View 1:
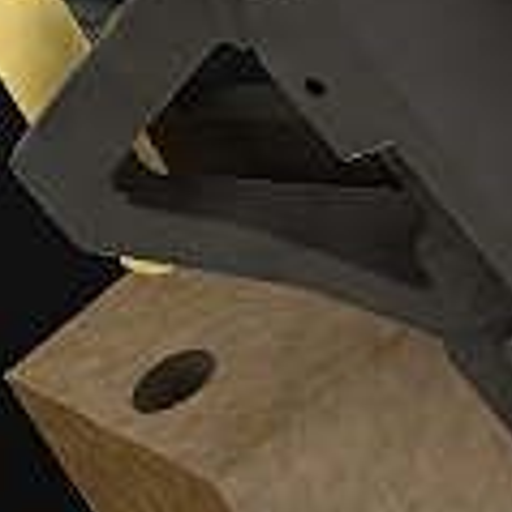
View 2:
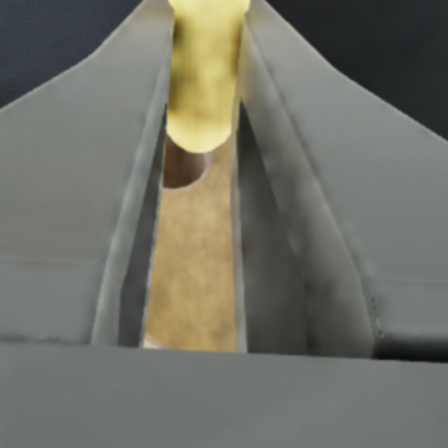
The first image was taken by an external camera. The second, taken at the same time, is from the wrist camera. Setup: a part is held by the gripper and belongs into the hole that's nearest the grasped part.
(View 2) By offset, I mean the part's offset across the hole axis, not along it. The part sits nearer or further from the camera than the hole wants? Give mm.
Nearer, 6.8 mm.
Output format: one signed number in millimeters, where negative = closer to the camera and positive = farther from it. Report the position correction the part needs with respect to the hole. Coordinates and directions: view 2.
6.8
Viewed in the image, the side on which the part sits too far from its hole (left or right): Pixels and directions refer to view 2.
Right
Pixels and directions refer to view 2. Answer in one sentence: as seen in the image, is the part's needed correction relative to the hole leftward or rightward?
Its needed correction is leftward.
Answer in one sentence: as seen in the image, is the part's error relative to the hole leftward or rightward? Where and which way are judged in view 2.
Its error is rightward.
